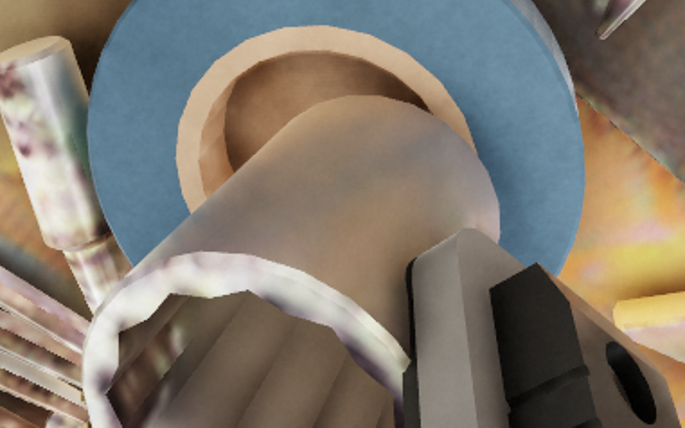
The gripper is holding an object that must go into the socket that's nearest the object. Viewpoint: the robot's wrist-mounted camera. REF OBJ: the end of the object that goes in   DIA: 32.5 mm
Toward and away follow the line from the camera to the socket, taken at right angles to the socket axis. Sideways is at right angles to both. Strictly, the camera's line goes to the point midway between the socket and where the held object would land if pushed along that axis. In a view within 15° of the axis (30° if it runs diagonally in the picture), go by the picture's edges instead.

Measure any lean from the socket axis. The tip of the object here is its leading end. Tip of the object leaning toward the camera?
Yes

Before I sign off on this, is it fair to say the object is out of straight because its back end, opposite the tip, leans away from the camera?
Yes

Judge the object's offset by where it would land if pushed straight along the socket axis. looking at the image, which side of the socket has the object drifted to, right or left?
right

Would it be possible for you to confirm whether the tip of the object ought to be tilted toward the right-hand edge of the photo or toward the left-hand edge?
It ought to be tilted toward the left-hand edge.

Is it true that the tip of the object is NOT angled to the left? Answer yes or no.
yes
